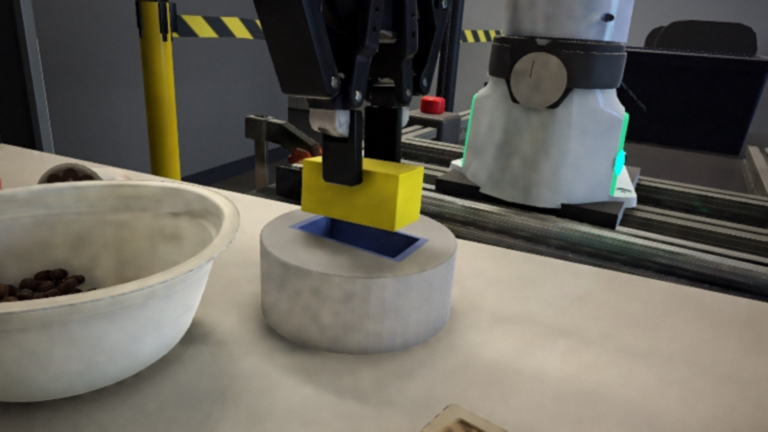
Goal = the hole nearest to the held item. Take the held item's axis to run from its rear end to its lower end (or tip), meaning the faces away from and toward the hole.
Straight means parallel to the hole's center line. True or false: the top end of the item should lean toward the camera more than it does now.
True
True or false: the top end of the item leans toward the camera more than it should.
False
